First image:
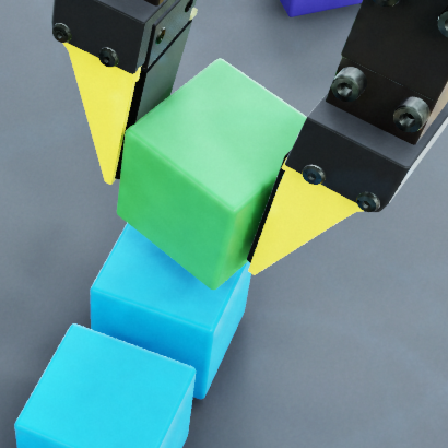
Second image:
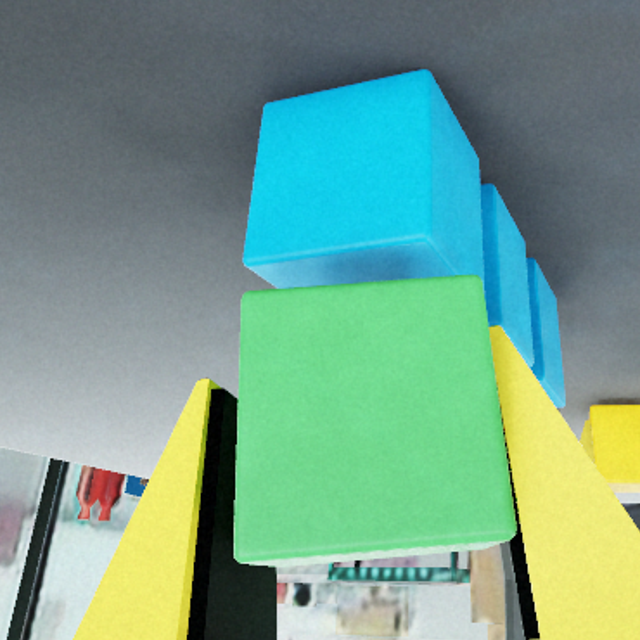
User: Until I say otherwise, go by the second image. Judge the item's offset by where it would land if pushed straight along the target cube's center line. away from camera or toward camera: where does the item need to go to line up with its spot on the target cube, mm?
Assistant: away from camera, 10.3 mm

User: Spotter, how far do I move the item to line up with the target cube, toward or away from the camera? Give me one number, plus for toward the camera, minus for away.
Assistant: -10.3 mm

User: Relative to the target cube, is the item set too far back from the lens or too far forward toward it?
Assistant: Too far forward toward the lens, 10.3 mm.

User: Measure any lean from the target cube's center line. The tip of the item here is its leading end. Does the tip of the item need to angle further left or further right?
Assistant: Further right
